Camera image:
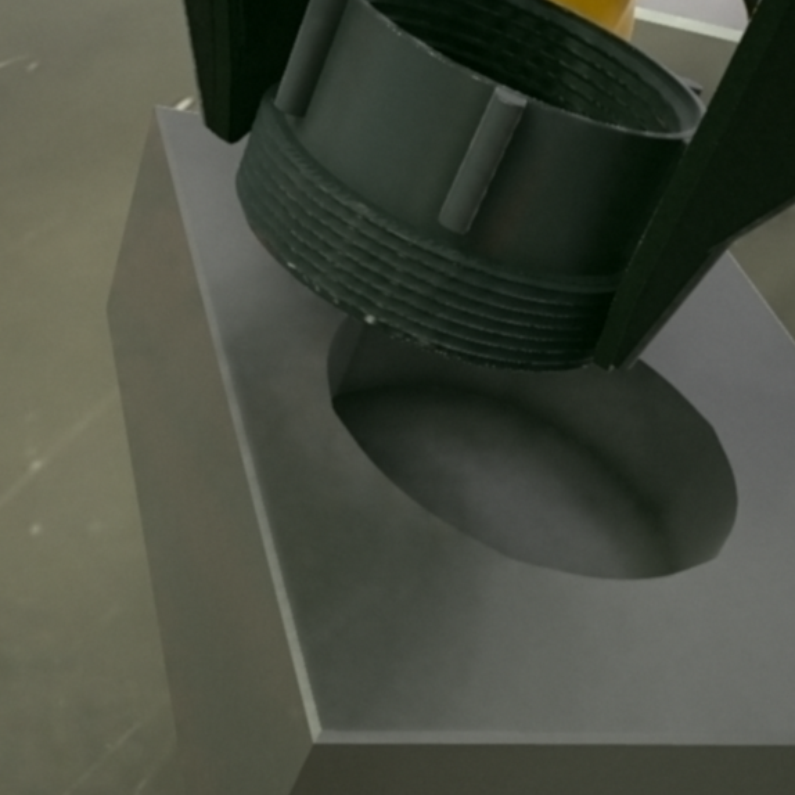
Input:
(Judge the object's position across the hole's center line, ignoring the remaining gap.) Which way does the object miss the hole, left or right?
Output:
left

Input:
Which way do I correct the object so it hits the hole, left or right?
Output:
right

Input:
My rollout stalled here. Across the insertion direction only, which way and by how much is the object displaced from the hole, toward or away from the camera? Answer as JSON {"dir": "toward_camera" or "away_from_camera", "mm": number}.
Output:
{"dir": "away_from_camera", "mm": 6.8}

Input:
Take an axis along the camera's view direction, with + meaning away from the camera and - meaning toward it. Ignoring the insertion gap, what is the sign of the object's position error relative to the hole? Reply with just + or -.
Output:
+

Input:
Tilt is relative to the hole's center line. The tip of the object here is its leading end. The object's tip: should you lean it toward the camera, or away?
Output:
away

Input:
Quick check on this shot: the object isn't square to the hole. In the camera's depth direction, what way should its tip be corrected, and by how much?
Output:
Away from the camera, 6°

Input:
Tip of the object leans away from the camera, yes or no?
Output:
No
